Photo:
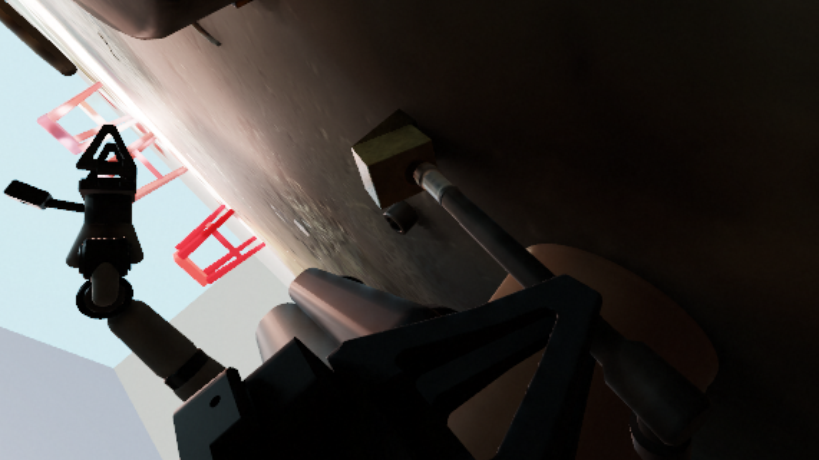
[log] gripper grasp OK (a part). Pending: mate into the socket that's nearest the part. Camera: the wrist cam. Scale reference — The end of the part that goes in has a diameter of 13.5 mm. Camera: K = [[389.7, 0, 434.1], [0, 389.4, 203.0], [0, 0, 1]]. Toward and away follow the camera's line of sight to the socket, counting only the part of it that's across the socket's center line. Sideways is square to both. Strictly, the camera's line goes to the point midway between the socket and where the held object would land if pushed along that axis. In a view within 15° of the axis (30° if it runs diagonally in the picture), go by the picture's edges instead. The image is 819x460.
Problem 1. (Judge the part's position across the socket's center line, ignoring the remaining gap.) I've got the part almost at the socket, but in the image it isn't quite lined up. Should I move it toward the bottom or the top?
bottom
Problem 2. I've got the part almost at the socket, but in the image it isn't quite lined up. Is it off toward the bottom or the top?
top
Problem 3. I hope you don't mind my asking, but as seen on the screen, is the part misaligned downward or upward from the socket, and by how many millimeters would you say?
Upward, 2 mm
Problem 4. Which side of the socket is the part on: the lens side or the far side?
the lens side
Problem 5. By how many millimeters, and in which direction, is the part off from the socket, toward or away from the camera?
2 mm toward the camera
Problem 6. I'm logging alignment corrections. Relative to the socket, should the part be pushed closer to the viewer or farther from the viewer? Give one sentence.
It should be pushed farther from the viewer.
